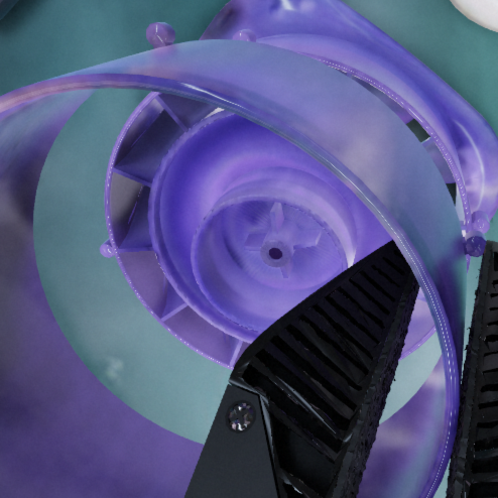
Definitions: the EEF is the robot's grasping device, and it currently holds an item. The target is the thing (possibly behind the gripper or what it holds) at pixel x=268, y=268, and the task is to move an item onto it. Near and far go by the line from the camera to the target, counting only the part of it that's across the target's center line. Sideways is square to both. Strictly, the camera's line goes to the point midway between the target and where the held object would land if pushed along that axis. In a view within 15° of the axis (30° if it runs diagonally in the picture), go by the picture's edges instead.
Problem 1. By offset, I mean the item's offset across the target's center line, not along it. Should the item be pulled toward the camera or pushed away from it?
pushed

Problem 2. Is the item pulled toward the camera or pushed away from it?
pulled

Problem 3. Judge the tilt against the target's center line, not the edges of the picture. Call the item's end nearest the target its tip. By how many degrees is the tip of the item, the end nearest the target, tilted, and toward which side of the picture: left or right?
4° to the right

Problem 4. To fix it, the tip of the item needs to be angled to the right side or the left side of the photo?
It needs to be angled to the left side.

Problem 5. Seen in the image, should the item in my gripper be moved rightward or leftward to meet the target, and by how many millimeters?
Rightward, 7.6 mm

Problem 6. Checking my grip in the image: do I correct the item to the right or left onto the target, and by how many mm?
Right, 7.6 mm

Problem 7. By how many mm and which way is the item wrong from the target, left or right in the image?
7.6 mm left

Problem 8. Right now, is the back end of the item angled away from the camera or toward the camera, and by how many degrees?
Toward the camera, 6 degrees
